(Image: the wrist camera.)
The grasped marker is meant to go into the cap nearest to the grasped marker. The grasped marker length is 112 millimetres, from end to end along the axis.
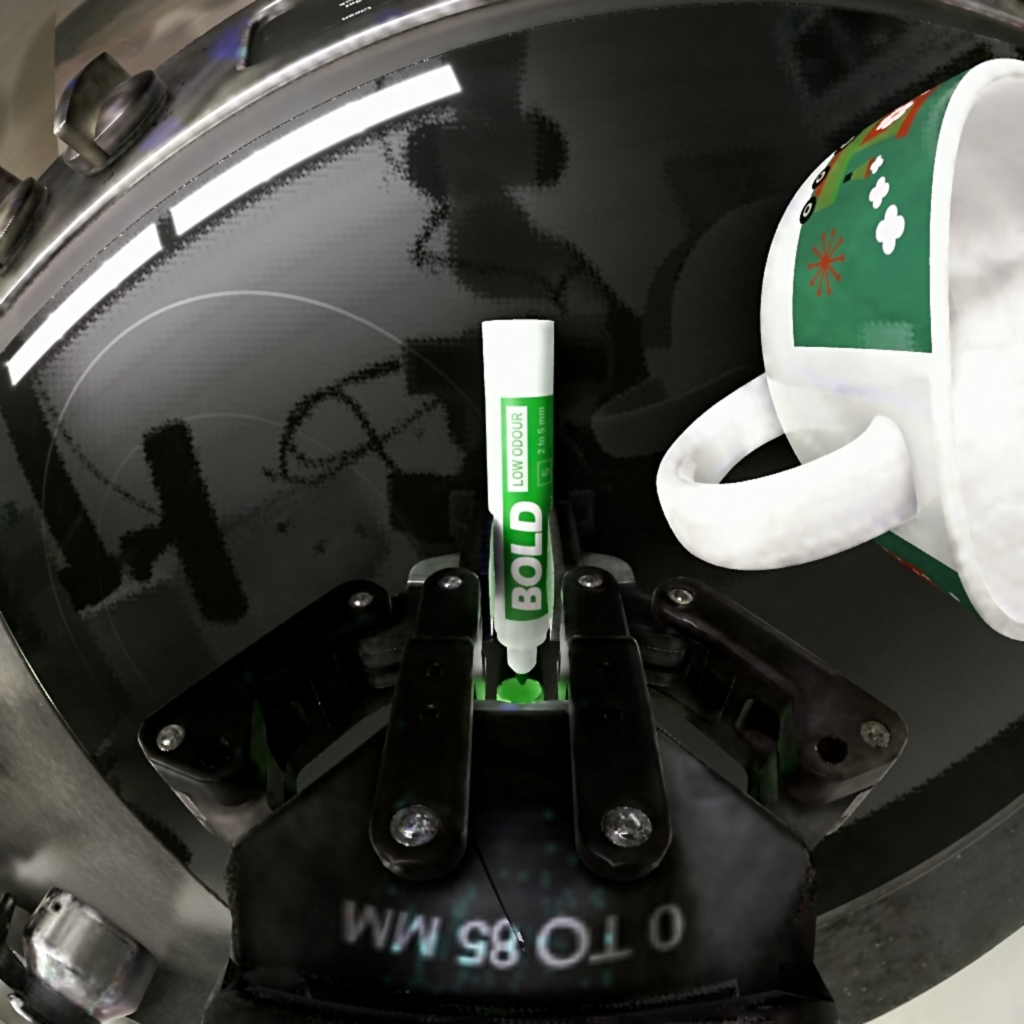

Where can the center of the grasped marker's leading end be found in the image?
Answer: [522, 683]
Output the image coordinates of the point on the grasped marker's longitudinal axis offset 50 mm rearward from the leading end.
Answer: [520, 545]
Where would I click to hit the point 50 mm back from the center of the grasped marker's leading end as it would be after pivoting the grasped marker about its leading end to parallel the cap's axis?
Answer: [522, 543]
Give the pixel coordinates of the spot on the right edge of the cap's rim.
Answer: [541, 689]
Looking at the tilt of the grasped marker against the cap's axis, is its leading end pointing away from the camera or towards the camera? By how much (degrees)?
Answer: Away, 1.7°
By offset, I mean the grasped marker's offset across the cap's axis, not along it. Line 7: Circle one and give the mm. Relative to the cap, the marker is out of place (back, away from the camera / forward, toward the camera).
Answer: Back, away from the camera, 3 mm
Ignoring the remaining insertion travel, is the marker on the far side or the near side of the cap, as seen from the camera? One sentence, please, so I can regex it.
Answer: It is on the far side.
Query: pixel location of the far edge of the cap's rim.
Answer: [520, 677]
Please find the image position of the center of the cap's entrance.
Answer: [520, 690]
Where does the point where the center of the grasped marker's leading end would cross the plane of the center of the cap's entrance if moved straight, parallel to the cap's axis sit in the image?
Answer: [522, 685]
